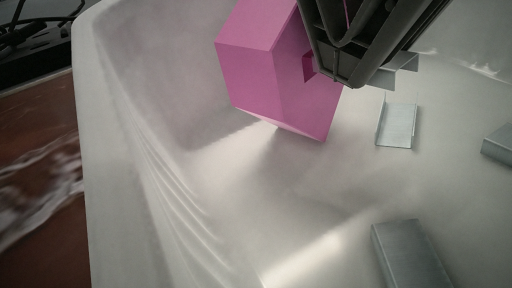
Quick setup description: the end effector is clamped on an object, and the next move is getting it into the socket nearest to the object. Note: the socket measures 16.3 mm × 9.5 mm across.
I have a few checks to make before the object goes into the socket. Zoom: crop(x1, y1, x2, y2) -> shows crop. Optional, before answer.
crop(280, 0, 440, 160)
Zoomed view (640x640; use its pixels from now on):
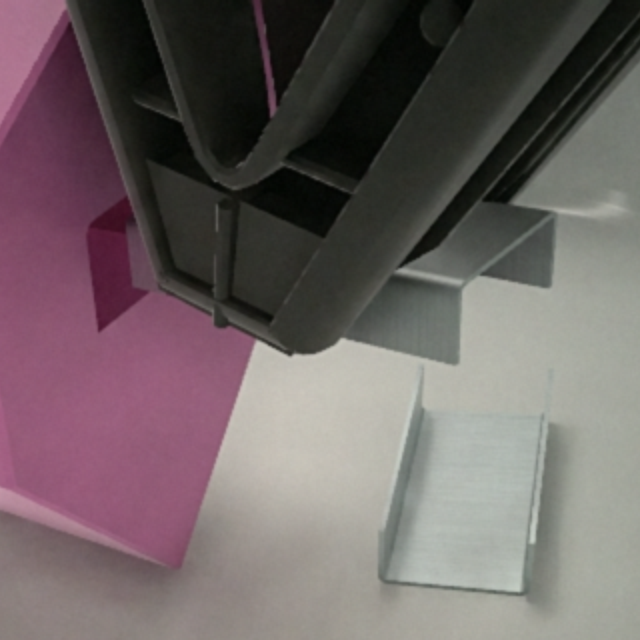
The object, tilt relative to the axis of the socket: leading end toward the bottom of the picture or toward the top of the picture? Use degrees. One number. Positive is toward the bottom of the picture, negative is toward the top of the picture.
-2
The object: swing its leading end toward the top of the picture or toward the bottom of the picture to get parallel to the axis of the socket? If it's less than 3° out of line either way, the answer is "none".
none
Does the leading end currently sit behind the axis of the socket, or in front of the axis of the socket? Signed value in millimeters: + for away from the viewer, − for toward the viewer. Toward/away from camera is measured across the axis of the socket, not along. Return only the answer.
+3
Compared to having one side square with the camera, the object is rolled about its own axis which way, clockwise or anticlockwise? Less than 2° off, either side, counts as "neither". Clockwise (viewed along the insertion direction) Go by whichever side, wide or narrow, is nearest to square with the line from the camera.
anticlockwise
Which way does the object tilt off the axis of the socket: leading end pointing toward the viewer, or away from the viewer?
away
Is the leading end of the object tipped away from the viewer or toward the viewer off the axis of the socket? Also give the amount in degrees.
5° away
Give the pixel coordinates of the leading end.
(179, 221)
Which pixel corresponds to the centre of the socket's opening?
(149, 237)
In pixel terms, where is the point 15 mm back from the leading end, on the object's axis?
(334, 251)
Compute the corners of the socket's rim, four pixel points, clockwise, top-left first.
(84, 226), (199, 143), (206, 247), (98, 333)
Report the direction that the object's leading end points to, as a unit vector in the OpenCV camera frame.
[-0.66, -0.33, 0.68]
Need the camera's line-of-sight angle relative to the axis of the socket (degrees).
58
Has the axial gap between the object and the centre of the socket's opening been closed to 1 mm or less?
yes
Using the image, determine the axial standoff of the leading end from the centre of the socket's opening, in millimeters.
1
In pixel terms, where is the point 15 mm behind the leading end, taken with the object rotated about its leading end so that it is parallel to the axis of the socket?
(344, 246)
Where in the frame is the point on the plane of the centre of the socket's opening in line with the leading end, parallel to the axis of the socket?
(169, 219)
